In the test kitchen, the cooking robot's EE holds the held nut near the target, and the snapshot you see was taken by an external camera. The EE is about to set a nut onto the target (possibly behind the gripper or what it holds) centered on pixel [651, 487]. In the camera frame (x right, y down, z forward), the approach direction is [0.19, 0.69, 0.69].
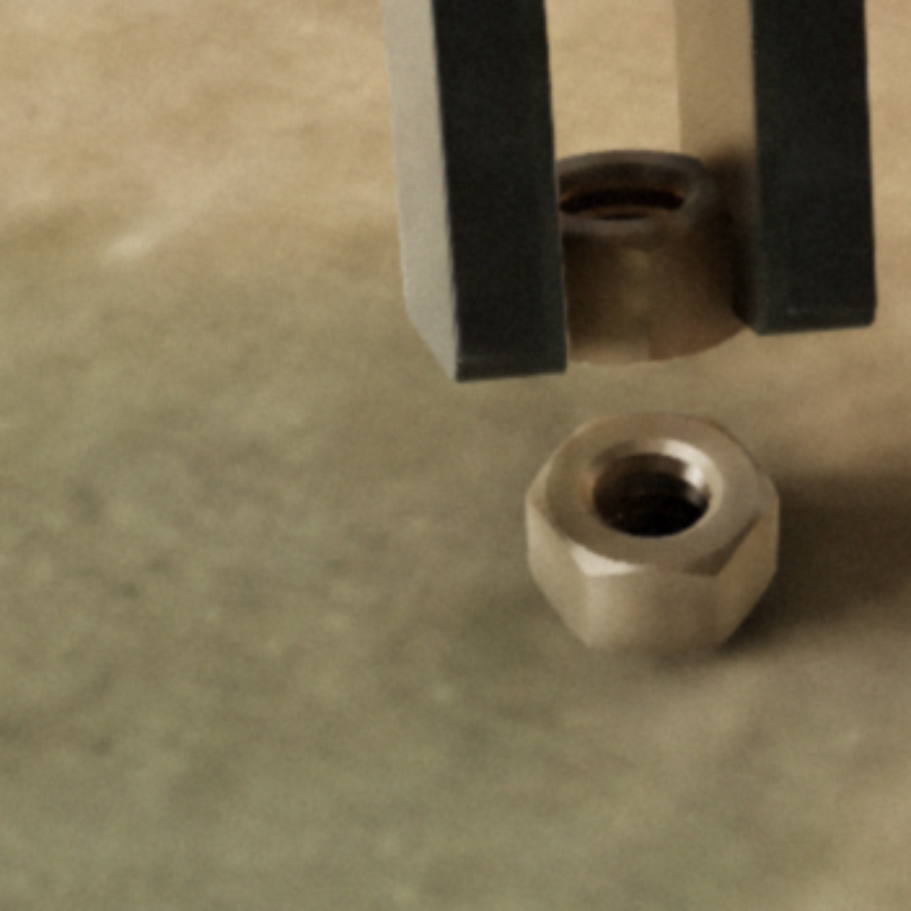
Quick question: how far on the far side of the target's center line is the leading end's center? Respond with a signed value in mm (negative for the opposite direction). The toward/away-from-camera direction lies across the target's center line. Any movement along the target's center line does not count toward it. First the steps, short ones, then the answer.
Leading end at (624, 319), target at (651, 487)
Gap along the axis ≈ 17.9 mm
Pushed straight on, it lands at (627, 510)
Its miss has a component of 22.7 px nearer to the camera
Scale that way ≈ 11.18 px/mm
Offset = 22.7 / 11.18 = 2.0 mm
So: -2.0
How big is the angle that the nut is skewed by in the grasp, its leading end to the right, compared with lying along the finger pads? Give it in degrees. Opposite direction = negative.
0
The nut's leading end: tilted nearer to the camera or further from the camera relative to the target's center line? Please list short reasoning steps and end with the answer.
If it were straight, the nut would be seen about 45° from end-on
It's seen about 66° from end-on
Its rear end leans 66 - 45 = 21° further from the camera, so its leading end points nearer to the camera
So: nearer
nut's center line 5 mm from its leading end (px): (622, 246)
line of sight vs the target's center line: 42°
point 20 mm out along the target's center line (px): (649, 272)
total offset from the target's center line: 2.6 mm
